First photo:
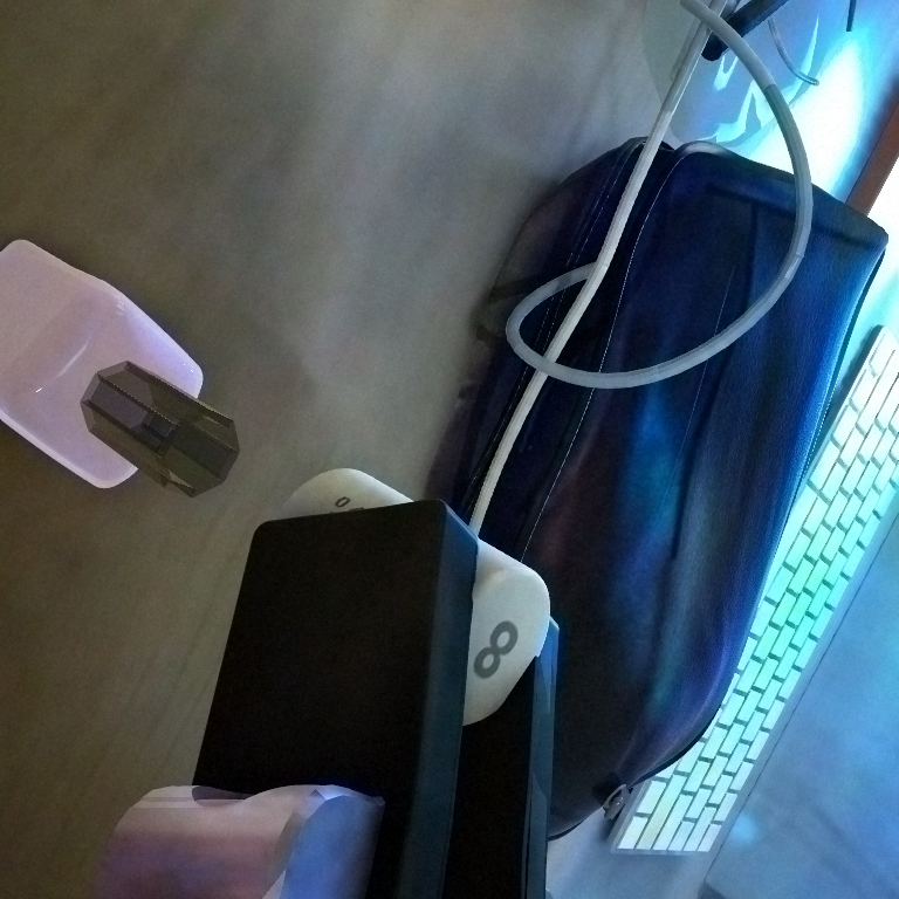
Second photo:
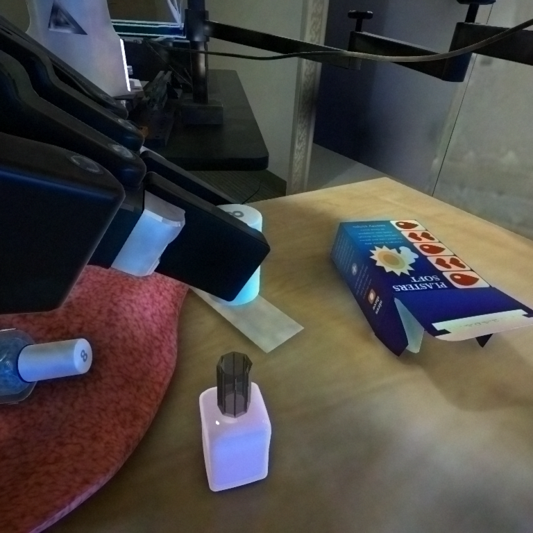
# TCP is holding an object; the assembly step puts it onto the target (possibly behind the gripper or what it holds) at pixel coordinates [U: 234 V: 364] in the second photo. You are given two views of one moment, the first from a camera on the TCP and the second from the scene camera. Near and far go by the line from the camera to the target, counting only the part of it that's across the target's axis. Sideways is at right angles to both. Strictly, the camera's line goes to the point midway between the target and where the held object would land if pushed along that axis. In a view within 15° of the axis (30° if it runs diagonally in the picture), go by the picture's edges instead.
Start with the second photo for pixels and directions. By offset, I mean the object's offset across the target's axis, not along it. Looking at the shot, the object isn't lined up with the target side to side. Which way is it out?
Left
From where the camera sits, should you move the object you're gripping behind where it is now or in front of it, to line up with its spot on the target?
In front
